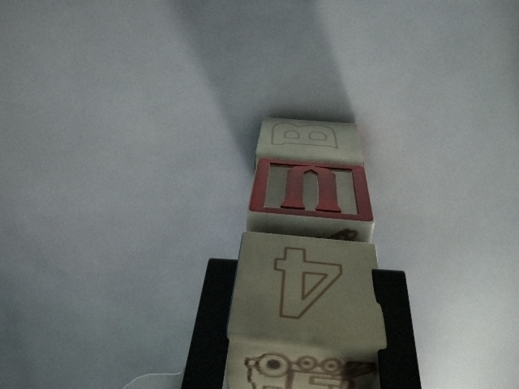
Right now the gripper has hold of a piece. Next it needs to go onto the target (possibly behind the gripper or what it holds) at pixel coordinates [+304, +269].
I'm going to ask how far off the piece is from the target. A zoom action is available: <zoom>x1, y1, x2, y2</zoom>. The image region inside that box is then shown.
<zoom>219, 89, 519, 389</zoom>
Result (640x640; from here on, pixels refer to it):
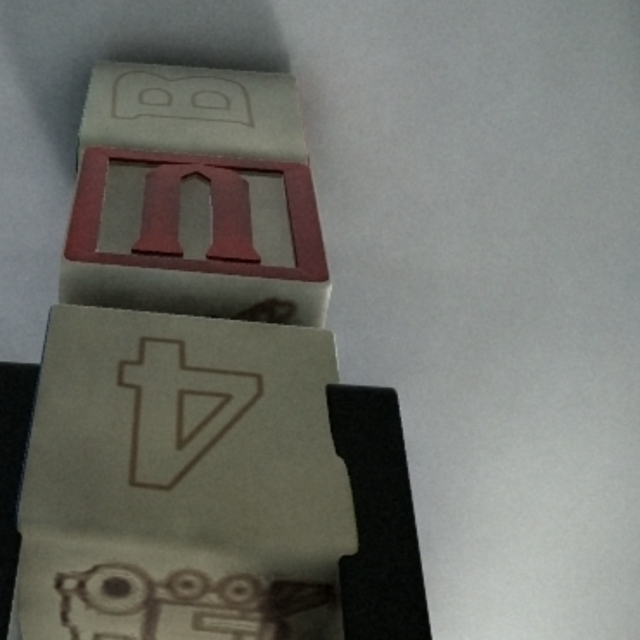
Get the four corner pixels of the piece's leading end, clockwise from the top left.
(50, 295), (334, 322), (292, 491), (44, 466)
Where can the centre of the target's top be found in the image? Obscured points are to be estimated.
(183, 385)
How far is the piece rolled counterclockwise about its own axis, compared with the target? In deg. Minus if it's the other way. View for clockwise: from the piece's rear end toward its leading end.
-1
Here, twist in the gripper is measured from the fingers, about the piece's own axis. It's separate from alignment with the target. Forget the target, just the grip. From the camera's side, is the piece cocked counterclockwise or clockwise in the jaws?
clockwise
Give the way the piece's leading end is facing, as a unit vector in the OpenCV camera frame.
[0.09, -0.63, 0.77]
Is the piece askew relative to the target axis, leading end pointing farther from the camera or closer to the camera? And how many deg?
closer, 9°
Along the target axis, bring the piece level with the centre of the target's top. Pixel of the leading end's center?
(179, 384)
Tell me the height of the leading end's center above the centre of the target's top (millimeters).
2.8 mm
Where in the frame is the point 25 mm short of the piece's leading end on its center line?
(172, 592)
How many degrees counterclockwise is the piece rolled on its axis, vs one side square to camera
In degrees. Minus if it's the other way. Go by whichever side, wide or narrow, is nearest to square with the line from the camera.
-4
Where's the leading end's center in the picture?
(179, 399)
